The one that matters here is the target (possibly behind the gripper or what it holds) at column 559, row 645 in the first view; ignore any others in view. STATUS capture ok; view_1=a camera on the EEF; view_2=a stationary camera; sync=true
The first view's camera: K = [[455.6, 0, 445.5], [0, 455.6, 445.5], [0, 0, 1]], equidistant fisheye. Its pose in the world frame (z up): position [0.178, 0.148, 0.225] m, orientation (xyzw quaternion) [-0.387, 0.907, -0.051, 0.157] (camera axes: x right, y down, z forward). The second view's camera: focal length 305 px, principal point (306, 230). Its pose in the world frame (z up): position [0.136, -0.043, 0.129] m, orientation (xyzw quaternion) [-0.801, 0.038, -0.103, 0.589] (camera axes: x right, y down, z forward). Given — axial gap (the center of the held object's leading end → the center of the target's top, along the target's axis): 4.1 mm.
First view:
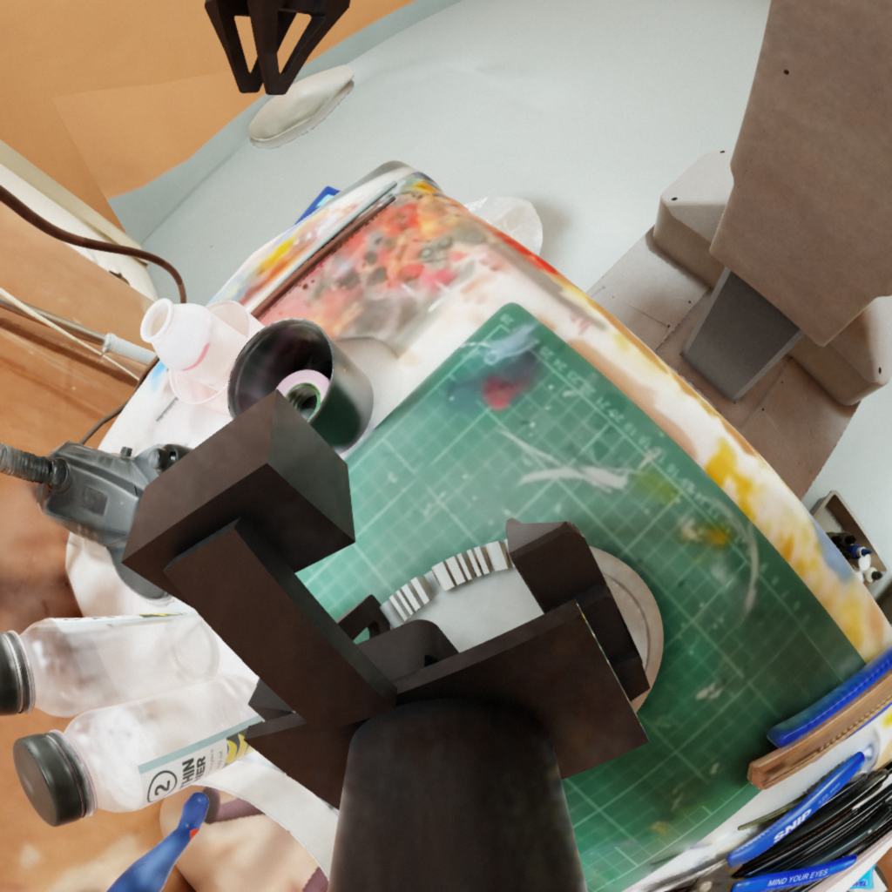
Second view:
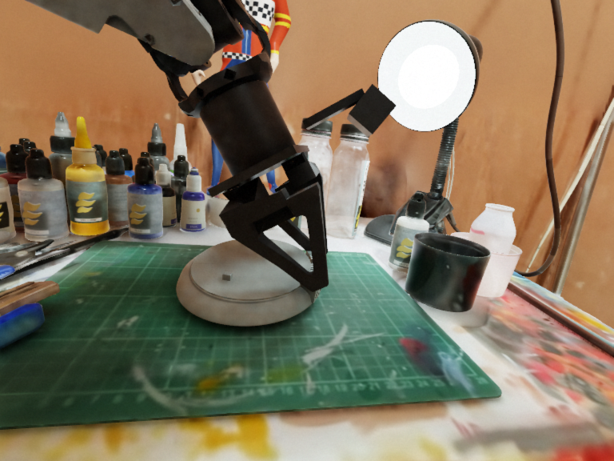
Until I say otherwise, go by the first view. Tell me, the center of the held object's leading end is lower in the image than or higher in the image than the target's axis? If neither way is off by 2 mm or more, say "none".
Lower

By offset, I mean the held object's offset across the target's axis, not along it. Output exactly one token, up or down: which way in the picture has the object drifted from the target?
down

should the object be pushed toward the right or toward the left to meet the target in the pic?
toward the right

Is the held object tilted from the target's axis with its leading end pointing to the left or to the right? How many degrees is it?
Right, 1°
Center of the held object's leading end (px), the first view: (508, 671)
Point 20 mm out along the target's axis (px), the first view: (559, 654)
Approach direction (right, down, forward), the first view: [0.25, 0.21, 0.95]
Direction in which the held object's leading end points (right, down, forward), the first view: [0.26, 0.21, 0.94]
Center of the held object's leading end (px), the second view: (254, 276)
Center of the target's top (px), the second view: (245, 295)
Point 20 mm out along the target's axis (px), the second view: (247, 272)
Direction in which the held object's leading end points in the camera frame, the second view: [-0.12, 0.95, 0.27]
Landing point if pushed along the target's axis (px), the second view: (254, 280)
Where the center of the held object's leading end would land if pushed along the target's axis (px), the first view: (509, 668)
